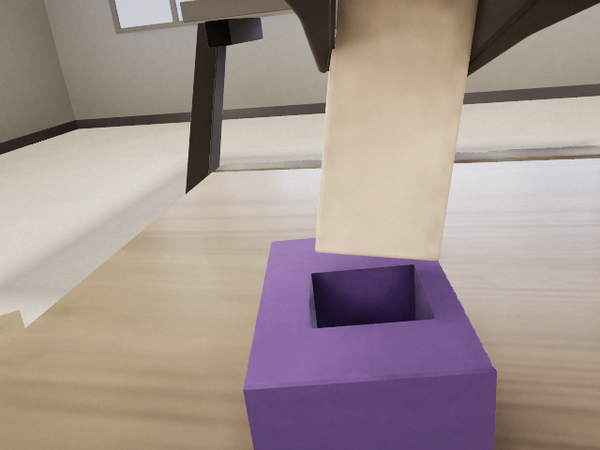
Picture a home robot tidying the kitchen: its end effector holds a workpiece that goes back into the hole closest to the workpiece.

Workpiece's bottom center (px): (371, 242)
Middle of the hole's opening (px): (366, 293)
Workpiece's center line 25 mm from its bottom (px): (384, 146)
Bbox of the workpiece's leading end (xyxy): [314, 222, 439, 266]
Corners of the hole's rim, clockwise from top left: (309, 273), (413, 264), (436, 318), (308, 328)
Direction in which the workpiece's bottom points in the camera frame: [-0.09, 0.96, 0.26]
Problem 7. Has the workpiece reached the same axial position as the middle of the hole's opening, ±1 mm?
No
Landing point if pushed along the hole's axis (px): (374, 292)
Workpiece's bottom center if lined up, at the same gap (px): (362, 243)
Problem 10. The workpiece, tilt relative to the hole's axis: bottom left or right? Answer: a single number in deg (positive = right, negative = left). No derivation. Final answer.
-11
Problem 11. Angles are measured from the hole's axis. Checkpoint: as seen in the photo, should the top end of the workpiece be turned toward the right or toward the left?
left
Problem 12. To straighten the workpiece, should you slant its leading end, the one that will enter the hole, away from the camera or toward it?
away
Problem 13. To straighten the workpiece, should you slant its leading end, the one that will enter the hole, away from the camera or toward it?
away
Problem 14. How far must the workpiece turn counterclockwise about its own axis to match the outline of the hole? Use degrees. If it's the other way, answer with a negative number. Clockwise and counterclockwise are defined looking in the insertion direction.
1
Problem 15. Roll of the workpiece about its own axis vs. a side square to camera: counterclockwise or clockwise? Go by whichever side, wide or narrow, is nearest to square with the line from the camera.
Counterclockwise
